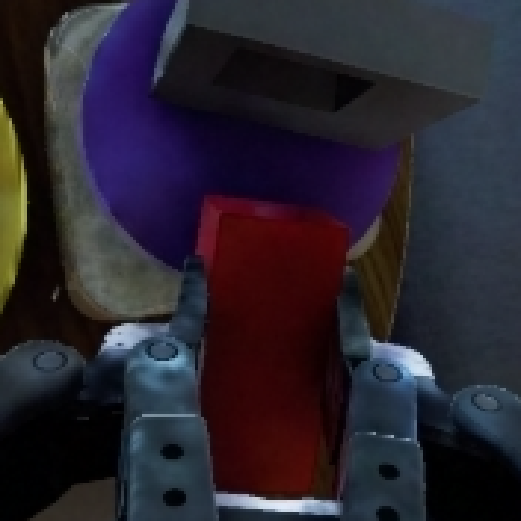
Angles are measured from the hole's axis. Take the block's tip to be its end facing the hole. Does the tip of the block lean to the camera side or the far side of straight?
It leans to the camera side, by 16°.

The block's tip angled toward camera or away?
toward

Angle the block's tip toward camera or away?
away

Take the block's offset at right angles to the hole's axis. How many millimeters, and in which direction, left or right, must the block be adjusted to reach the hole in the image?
1.7 mm, left
